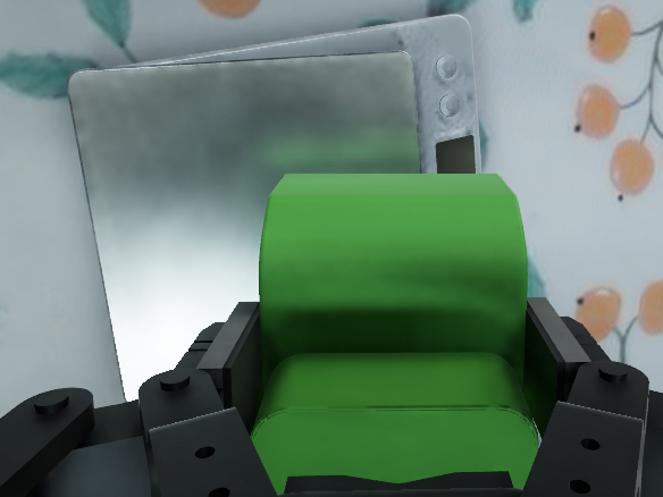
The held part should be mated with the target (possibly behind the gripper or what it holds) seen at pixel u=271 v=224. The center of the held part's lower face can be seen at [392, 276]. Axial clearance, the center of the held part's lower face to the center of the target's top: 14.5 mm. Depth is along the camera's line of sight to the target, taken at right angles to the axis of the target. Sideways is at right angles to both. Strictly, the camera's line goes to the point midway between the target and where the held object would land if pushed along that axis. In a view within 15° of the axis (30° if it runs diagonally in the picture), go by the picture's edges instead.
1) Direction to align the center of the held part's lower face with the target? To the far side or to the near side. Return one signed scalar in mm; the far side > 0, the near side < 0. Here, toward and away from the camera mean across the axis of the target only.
-26.6
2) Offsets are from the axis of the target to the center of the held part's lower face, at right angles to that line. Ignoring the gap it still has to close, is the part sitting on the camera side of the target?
No
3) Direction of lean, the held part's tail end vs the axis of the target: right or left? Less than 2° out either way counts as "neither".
left
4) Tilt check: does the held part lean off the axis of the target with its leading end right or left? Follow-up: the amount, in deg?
13° right
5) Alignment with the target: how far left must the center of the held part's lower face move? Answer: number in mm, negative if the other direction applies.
25.2
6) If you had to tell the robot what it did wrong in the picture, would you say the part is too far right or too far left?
I'd say it's too far right.
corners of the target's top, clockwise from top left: [61, 70], [413, 41], [436, 346], [124, 414]
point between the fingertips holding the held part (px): [393, 338]
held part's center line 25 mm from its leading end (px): [393, 314]
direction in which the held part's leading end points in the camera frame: [-0.02, -0.18, 0.98]
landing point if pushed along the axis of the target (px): [380, 259]
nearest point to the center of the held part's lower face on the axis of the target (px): [274, 239]
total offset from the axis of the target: 36.6 mm
